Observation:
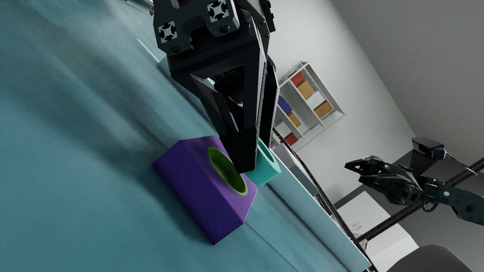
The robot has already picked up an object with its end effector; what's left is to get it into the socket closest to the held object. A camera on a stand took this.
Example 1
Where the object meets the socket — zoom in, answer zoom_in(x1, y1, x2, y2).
zoom_in(180, 120, 280, 220)
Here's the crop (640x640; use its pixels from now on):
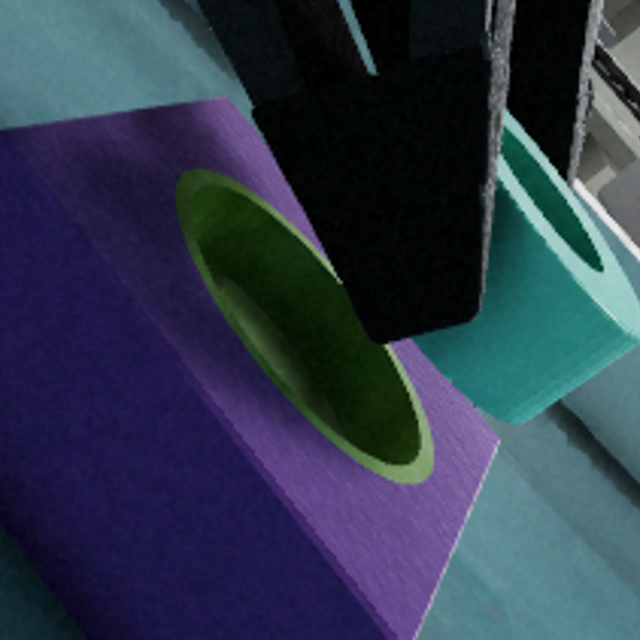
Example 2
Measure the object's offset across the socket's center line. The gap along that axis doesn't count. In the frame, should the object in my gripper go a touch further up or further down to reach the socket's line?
up
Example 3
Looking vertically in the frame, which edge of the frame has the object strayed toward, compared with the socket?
The bottom edge
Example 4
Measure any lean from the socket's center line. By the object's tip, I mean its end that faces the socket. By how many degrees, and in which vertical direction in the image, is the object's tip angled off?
2° up
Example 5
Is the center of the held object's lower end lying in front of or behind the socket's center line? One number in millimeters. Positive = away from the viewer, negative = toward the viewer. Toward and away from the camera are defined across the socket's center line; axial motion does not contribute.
-1.4
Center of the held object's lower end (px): [423, 280]
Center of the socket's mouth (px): [309, 320]
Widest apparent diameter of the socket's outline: 348 px
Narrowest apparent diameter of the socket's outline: 106 px
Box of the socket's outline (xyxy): [191, 184, 420, 465]
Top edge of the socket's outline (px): [203, 184]
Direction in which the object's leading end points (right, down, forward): [-0.78, 0.59, 0.19]
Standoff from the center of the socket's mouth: 15.3 mm
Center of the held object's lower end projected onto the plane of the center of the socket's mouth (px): [330, 353]
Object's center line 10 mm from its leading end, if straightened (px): [484, 231]
